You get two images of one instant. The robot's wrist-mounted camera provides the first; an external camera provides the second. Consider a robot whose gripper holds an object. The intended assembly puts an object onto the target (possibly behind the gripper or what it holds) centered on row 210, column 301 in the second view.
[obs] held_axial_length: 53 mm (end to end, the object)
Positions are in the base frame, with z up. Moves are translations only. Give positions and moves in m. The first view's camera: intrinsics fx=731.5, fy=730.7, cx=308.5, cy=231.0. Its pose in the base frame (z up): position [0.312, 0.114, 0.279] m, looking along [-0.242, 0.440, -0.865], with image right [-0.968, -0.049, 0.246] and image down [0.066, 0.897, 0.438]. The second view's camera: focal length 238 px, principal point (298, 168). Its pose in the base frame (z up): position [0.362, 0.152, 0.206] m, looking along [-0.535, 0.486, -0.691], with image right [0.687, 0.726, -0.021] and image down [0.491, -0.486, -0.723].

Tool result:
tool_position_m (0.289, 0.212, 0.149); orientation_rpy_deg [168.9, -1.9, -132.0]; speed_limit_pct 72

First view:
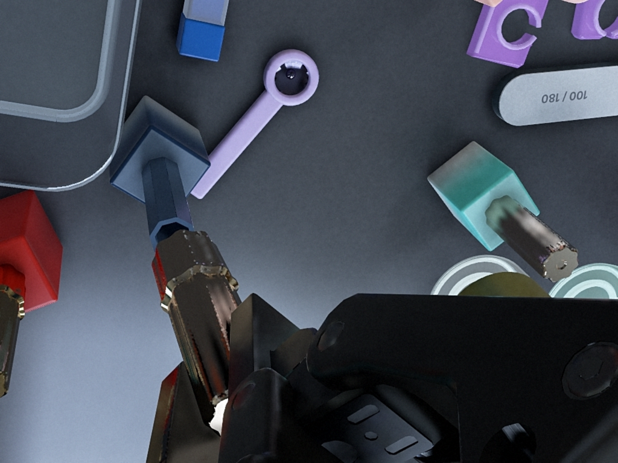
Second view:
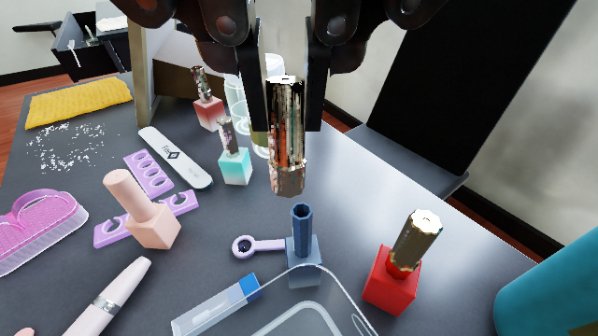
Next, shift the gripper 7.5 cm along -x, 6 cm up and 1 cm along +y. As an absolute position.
(0.214, 0.222, 0.209)
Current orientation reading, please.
[168.9, -1.9, -132.0]
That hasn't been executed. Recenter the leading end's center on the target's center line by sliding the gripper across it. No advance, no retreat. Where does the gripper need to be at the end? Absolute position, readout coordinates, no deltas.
(0.290, 0.220, 0.149)
